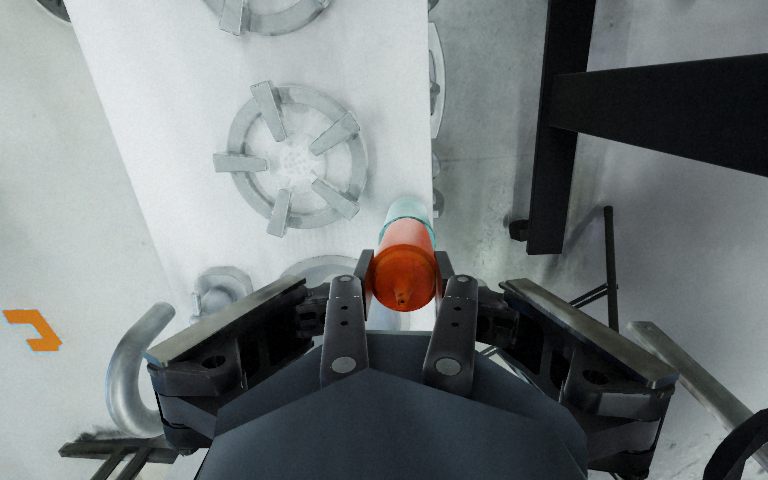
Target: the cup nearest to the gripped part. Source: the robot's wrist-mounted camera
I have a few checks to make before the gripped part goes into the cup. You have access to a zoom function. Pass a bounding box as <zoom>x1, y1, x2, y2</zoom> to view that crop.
<zoom>270, 40, 590, 360</zoom>
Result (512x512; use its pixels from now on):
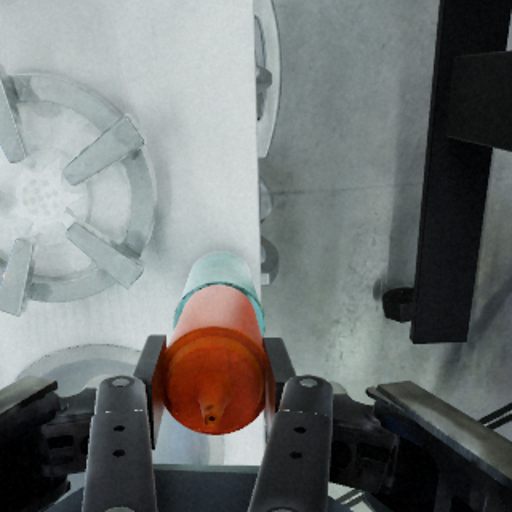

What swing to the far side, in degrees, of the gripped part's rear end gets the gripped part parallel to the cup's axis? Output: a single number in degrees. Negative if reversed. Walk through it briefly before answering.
If it were straight, the gripped part would be seen about 24° from end-on
It's seen about 13° from end-on
Its rear end leans 24 - 13 = 11° to the near side, so its leading end points to the far side
Final answer: 11

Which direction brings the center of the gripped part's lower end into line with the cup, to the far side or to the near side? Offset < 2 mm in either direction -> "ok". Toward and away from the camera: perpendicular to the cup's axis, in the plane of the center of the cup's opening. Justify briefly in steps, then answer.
Leading end at (218, 321), cup at (218, 325)
Gap along the axis ≈ 26.7 mm
Pushed straight in, it lands at (219, 300)
Its miss has a component of 25.9 px to the near side
Scale that way ≈ 1.83 px/mm
Offset = 25.9 / 1.83 = 14.2 mm
Final answer: far side

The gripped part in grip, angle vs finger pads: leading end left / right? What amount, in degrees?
right, 1 deg

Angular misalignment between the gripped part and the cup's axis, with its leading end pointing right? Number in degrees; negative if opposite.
1

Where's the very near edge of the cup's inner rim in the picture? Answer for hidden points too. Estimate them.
(219, 284)

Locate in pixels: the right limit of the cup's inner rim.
(263, 326)

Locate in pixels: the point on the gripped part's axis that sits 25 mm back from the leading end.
(217, 335)

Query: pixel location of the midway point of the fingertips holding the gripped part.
(214, 365)

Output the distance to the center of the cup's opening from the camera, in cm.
28.3 cm

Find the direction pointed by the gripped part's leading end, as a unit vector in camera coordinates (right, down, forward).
[0.08, -0.22, 0.97]

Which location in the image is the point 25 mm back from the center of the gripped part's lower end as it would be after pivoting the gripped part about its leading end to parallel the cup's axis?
(218, 345)
